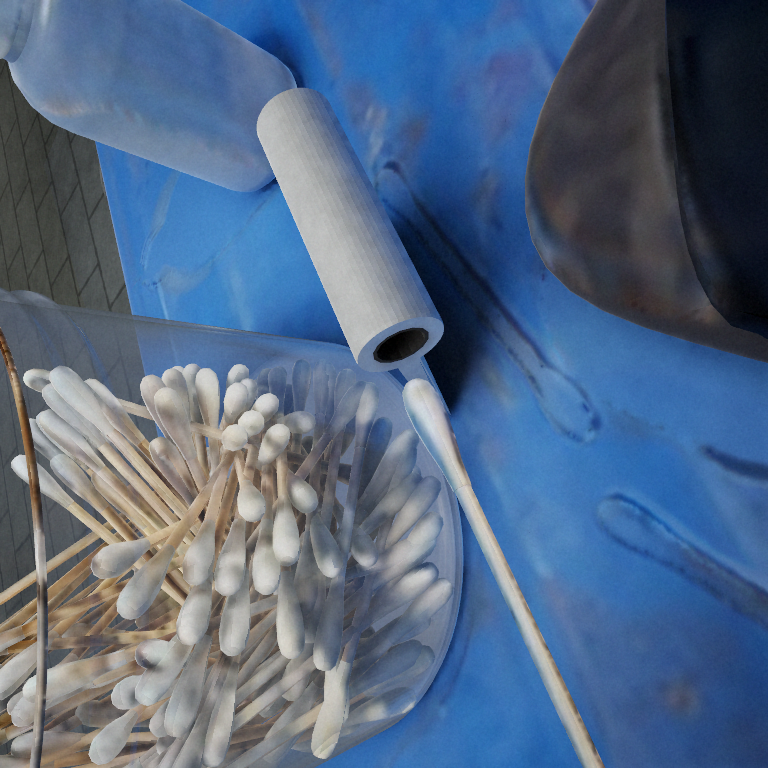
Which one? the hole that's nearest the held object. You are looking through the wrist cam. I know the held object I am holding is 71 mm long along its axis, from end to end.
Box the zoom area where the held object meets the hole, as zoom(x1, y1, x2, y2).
zoom(270, 210, 650, 590)
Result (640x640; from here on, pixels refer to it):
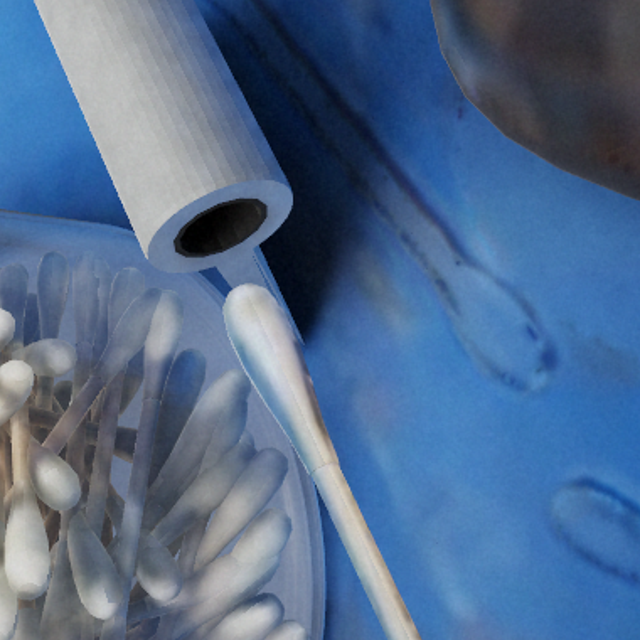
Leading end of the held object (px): (239, 289)
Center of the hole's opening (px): (220, 228)
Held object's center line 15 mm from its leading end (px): (324, 469)
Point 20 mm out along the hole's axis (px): (325, 447)
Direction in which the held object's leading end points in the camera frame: [-0.37, -0.83, 0.41]
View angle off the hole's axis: 63.7°
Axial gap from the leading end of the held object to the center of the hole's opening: 7.5 mm
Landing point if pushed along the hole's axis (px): (202, 208)
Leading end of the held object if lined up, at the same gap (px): (257, 305)
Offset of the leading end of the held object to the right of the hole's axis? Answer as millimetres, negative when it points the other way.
-0.7
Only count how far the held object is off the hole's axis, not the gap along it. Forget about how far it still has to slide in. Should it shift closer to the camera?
No
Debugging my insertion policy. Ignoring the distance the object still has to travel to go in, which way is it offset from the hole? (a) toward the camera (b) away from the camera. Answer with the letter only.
a
